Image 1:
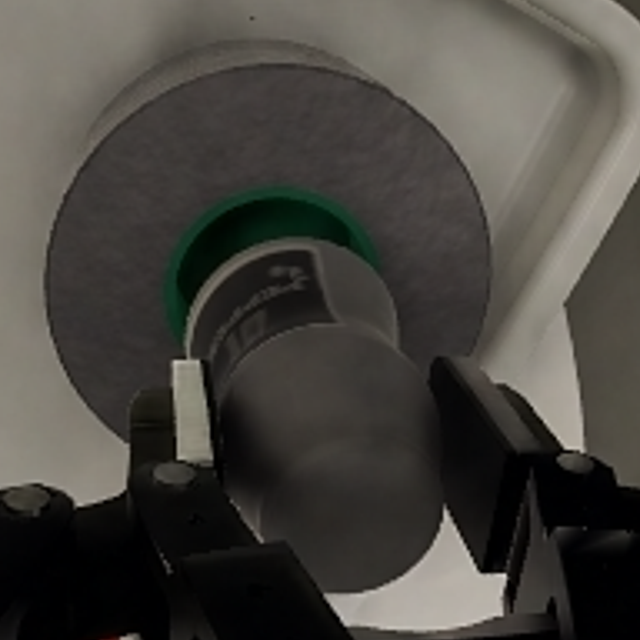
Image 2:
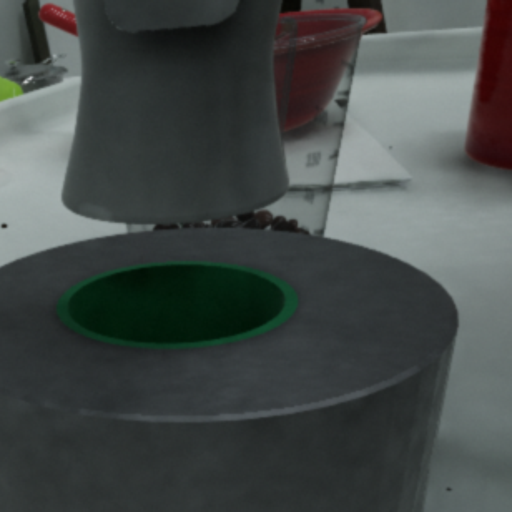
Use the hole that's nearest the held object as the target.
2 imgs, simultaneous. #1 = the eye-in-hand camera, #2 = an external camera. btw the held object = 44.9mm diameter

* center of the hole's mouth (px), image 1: [274, 293]
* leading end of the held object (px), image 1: [292, 339]
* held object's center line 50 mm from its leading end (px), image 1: [334, 461]
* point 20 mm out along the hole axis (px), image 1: [285, 328]
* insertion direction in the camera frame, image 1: [0.00, -0.36, 0.93]
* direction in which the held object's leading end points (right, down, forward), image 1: [0.00, -0.34, 0.94]
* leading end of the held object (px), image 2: [170, 192]
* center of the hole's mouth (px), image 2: [171, 299]
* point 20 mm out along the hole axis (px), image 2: [172, 213]
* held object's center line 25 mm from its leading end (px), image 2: [173, 66]
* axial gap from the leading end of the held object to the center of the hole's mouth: 24.6 mm
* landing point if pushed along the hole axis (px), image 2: [169, 301]
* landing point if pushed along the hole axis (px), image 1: [277, 294]

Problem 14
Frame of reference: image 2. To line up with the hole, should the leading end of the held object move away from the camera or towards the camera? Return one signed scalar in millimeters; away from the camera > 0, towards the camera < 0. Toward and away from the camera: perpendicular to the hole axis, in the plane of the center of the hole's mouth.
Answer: 0.7

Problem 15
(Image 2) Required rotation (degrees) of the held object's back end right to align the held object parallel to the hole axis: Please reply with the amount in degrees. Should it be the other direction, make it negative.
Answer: -1

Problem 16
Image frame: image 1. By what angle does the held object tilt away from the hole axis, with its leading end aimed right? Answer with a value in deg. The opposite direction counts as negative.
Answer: -1

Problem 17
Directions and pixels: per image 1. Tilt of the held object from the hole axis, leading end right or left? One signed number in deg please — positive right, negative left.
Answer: -1
